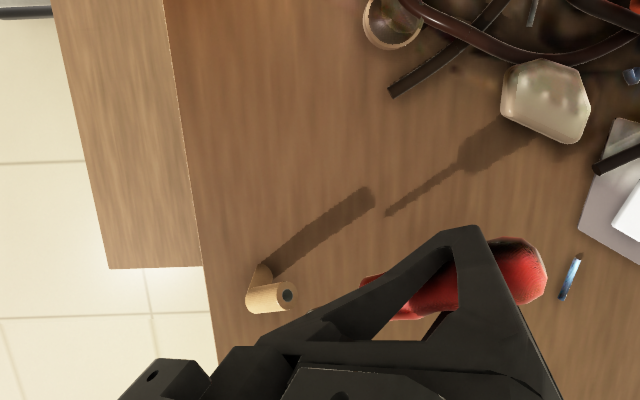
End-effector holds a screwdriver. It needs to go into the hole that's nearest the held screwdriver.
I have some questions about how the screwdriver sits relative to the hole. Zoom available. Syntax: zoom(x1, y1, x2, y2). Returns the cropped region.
zoom(260, 260, 360, 360)
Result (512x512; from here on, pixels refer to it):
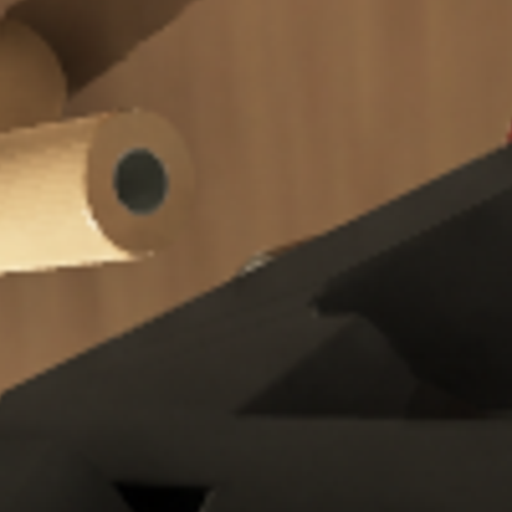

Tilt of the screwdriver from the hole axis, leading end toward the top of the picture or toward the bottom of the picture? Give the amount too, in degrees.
Hard to tell from this view: somewhere between 10 degrees up and 23 degrees down. A closer look or another angle would help.

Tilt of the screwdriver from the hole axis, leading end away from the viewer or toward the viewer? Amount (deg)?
Hard to tell from this view: somewhere between 22 degrees toward and 10 degrees away. I'd look again from closer, or from another side.

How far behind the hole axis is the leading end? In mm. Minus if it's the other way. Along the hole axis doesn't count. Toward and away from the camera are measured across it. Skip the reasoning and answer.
9

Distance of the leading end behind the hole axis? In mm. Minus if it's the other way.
9

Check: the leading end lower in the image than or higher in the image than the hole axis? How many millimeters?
10 mm lower

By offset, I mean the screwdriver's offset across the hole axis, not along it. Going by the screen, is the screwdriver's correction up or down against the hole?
The correction is up on the screen.

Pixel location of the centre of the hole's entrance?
(141, 181)

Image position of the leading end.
(236, 285)

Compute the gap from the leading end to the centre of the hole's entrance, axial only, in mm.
1

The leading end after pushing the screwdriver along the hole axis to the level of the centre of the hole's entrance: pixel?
(229, 285)
